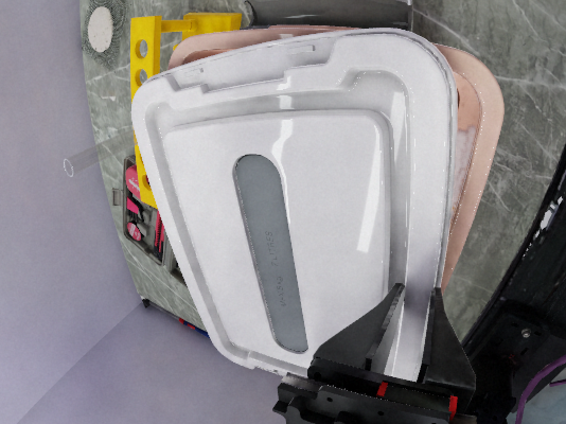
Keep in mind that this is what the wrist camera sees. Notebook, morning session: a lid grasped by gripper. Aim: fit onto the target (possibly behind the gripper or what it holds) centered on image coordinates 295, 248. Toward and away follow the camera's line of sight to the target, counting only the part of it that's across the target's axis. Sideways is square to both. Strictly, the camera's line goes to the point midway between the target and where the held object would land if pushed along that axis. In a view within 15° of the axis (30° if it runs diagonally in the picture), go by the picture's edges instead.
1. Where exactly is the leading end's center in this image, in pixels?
(286, 260)
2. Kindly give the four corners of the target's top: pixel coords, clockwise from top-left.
(163, 39), (517, 64), (388, 398), (207, 322)
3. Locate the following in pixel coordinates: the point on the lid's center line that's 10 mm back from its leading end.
(280, 268)
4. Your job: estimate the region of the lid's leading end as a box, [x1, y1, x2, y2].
[136, 27, 455, 404]
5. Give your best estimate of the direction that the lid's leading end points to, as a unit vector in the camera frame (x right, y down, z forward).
[0.44, -0.54, 0.72]
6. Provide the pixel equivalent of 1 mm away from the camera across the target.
1.0
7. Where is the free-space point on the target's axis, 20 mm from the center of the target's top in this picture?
(282, 264)
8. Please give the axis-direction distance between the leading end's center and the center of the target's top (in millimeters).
3.7 mm
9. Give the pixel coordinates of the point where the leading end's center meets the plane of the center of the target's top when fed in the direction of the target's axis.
(289, 258)
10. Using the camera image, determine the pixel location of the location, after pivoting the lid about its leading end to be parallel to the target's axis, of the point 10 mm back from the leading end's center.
(280, 268)
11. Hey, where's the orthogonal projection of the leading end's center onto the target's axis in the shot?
(293, 251)
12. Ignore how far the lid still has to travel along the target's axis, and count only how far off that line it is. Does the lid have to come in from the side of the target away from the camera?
Yes
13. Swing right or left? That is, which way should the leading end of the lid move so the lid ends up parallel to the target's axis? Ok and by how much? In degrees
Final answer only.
0 deg
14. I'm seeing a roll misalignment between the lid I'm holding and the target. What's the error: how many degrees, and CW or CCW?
11° CCW
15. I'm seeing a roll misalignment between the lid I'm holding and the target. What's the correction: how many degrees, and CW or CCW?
11° CW
